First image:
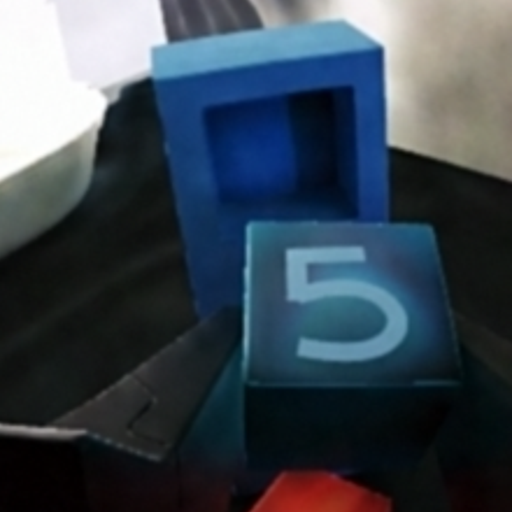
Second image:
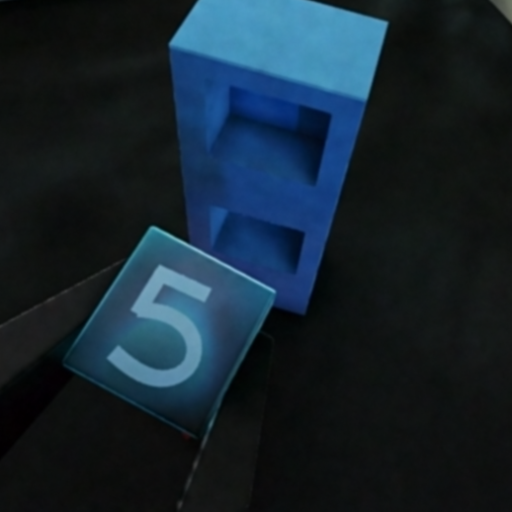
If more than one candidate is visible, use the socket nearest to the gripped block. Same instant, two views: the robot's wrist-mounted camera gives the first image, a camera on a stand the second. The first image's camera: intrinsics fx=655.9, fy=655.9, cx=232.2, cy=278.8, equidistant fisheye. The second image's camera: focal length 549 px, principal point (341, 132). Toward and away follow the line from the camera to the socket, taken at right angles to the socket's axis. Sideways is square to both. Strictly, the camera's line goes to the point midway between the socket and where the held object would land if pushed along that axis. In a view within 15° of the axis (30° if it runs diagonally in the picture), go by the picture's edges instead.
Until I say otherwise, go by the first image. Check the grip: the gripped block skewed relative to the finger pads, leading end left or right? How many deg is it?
Left, 1.2 deg

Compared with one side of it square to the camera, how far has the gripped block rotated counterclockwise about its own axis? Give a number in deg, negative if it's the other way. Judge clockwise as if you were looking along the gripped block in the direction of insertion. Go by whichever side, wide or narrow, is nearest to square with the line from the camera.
-8.6

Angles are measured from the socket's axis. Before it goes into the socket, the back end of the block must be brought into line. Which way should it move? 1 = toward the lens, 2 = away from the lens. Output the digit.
1

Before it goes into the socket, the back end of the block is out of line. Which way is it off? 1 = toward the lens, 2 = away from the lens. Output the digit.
2

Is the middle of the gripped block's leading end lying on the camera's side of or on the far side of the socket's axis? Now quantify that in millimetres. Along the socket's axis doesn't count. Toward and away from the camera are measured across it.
Far side, 6.6 mm

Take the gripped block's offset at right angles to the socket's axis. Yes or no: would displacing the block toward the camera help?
Yes

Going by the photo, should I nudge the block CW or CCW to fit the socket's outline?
Nudge it 5.1° CCW.

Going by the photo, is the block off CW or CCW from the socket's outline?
It's off 5.1° CW.

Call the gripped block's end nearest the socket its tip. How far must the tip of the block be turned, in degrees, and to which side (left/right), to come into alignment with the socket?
15.9 degrees, left

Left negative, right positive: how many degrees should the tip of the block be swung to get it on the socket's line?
-15.9°
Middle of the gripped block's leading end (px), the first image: (332, 280)
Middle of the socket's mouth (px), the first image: (285, 165)
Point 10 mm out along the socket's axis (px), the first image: (295, 184)
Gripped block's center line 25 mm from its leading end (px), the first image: (342, 406)
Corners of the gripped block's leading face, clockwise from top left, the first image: (247, 219), (432, 222), (400, 329), (248, 328)
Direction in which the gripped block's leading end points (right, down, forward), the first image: [0.03, -0.77, 0.63]
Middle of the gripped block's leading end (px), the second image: (218, 268)
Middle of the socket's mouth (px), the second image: (264, 137)
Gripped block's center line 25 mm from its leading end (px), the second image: (156, 373)
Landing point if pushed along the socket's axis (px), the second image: (265, 152)
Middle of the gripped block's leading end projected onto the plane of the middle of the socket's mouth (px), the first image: (291, 192)
